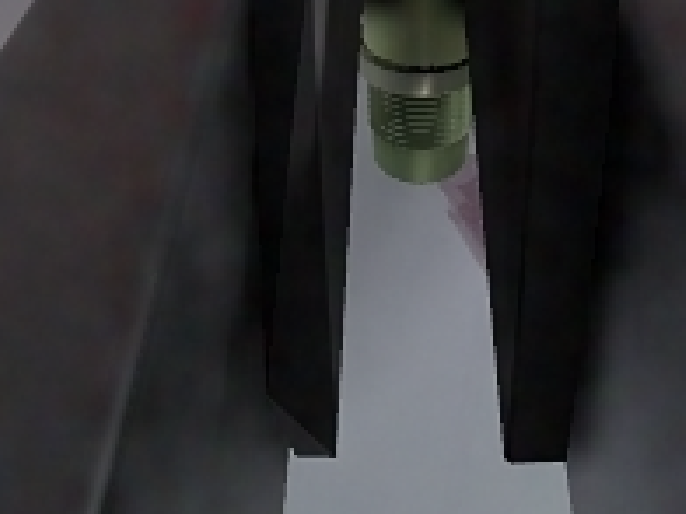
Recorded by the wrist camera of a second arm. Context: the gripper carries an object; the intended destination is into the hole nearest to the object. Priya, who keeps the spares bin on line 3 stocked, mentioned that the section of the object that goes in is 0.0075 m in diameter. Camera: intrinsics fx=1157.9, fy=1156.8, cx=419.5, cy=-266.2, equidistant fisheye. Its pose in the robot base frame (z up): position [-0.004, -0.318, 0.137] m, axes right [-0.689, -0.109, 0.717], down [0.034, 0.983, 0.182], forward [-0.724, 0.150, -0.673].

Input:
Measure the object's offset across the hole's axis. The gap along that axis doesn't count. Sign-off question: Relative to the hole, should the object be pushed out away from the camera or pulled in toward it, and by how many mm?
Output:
In toward the camera, 4.8 mm
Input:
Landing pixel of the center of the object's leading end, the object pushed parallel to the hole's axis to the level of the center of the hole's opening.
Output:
(465, 127)
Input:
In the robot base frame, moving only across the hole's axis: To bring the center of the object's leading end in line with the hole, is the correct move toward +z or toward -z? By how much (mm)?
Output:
+z, 0.3 mm
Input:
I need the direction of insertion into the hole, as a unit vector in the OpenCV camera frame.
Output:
[0.00, -0.96, -0.28]
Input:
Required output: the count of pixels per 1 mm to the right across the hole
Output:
11.2
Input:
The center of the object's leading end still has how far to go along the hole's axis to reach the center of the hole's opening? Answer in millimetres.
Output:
5.6 mm
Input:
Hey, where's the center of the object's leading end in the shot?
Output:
(464, 174)
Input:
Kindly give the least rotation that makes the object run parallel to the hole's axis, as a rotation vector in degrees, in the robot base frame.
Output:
[-16, -3, -21]
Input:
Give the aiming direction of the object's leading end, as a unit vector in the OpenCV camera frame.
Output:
[-0.44, -0.84, -0.30]
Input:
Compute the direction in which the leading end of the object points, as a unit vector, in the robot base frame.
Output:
[0.49, -0.83, -0.27]
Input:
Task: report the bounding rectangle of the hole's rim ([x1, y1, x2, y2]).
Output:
[380, 134, 460, 181]
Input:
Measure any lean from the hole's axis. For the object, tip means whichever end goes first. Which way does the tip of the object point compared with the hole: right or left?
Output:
Left
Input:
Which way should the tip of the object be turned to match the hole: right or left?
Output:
Right
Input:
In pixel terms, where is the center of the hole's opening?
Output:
(420, 157)
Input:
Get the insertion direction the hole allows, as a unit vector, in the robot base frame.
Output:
[0.17, -0.99, 0.01]
